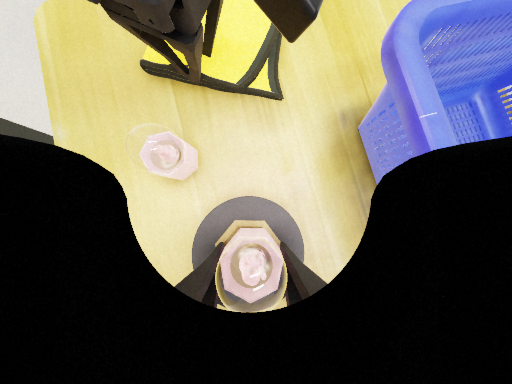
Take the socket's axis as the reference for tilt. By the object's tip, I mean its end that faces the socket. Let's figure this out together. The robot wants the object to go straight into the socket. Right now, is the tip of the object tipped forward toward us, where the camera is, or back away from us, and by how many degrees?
Back away from us, 4 degrees.
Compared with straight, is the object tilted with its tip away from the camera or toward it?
It's tilted with its tip away from the camera.
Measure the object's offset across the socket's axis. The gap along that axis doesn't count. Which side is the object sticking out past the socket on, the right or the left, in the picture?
right
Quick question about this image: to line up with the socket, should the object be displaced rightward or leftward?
It should be displaced leftward.
